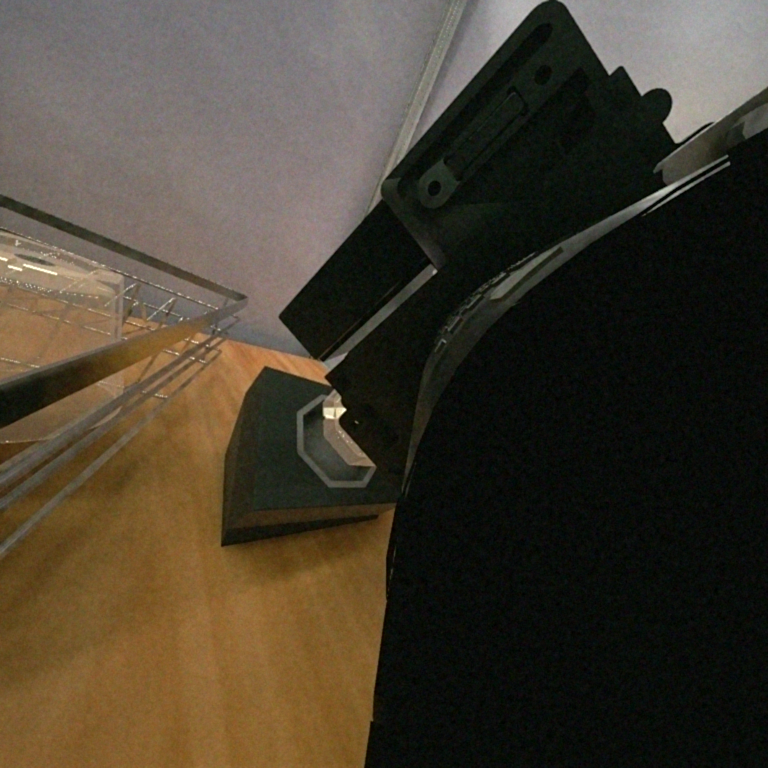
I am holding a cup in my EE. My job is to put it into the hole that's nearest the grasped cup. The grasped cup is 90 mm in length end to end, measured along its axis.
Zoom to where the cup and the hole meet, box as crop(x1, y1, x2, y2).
crop(280, 360, 430, 510)
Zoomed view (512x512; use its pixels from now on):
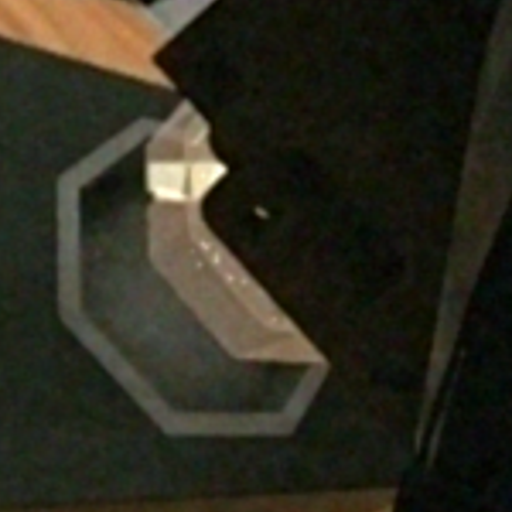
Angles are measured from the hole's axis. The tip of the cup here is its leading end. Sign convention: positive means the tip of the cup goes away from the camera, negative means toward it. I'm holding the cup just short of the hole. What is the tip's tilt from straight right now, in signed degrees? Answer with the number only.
5
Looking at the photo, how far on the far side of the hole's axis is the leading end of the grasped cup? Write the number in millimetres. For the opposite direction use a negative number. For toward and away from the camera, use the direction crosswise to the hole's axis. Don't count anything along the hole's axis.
5.1
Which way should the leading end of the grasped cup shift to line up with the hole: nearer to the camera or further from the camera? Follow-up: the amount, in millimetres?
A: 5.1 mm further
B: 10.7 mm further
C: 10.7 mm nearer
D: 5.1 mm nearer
D
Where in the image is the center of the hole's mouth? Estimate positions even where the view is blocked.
(212, 267)
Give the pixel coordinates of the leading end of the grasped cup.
(268, 223)
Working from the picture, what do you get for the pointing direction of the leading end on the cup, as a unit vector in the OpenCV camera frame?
[-0.65, 0.48, 0.59]
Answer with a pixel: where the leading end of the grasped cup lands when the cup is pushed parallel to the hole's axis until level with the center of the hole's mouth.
(224, 256)
